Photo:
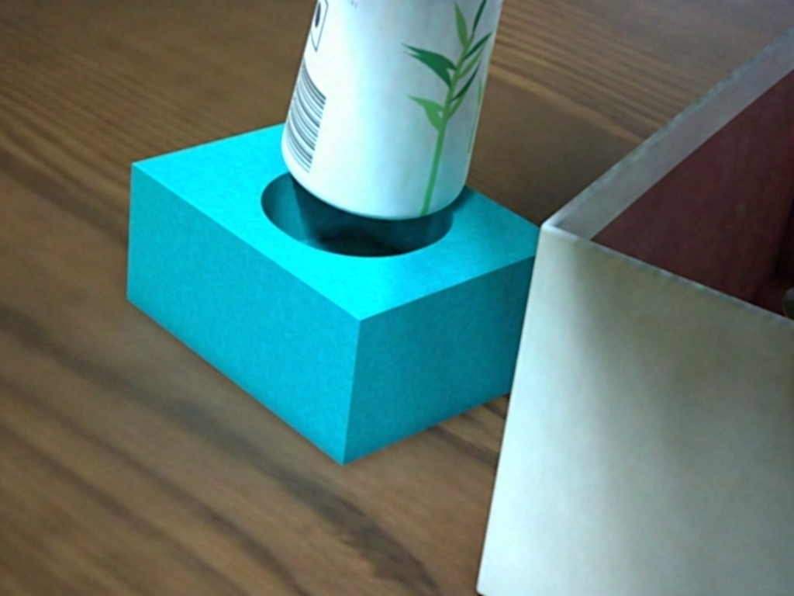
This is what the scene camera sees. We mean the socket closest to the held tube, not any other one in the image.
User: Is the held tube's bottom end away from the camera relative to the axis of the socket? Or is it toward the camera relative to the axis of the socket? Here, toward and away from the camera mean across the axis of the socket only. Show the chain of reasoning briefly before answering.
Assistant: Bottom at (373, 163), socket at (357, 207)
Gap along the axis ≈ 7.5 mm
Pushed straight in, it lands at (370, 188)
Its miss has a component of 19.9 px away from the camera
Scale that way ≈ 1.75 px/mm
Offset = 19.9 / 1.75 = 11.4 mm
Answer: Away
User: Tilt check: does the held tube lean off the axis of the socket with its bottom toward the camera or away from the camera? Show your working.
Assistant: If it were straight, the held tube would be seen about 64° from end-on
It's seen about 55° from end-on
Its rear end leans 64 - 55 = 9° toward the camera, so its bottom points away from the camera
Answer: Away
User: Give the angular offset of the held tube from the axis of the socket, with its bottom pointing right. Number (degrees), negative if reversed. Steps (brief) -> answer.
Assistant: Bottom at (373, 163)
30 mm back along its center line: (395, 67)
If it were straight, that would be at (386, 56)
The difference has a component of 10.7 px right
At about 3.99 px/mm, that's 10.7 / 3.99 = 2.7 mm
Its rear end leans asin(2.7 / 30) = 5° that way, so its bottom points left
Answer: -5
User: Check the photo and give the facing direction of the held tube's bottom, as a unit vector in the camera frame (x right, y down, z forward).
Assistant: [-0.19, 0.74, 0.64]
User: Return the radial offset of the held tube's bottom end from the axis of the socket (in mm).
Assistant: 11.7 mm
